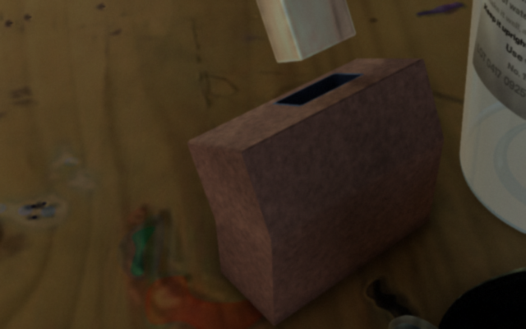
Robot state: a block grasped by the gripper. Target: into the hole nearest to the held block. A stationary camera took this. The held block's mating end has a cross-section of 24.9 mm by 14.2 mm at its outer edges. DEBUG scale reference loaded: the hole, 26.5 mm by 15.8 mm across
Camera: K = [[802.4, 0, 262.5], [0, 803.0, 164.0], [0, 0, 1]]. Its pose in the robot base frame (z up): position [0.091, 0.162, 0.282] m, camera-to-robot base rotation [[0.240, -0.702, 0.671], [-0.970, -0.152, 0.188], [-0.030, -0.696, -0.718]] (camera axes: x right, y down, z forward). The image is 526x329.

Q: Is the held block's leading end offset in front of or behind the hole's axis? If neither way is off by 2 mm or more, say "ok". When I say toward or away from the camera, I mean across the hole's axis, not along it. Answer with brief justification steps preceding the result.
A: Leading end at (317, 49), hole at (318, 88)
Gap along the axis ≈ 13.9 mm
Pushed straight in, it lands at (328, 88)
Its miss has a component of 2.6 px toward the viewer
Scale that way ≈ 0.73 px/mm
Offset = 2.6 / 0.73 = 3.6 mm
Answer: In front

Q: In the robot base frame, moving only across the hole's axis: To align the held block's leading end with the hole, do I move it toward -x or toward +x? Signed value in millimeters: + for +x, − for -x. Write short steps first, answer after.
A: Move to the right ≈ -3.5 mm, along [0.36, -0.90, 0.24]
Move away from the viewer ≈ 3.6 mm, along [0.86, 0.23, -0.45]
x: -3.5 × 0.36 + 3.6 × 0.86 = 1.8 mm
Answer: 1.8

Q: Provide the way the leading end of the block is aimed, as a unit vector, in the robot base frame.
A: [-0.38, -0.40, -0.83]

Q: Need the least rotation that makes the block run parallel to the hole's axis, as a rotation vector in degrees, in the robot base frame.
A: [2, -2, 0]

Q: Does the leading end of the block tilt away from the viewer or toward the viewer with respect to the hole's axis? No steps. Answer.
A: Toward

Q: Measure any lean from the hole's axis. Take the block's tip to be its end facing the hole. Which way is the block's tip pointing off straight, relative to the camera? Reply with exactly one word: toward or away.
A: toward
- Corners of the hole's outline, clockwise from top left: (275, 102), (333, 74), (361, 74), (301, 105)
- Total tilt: 3 degrees
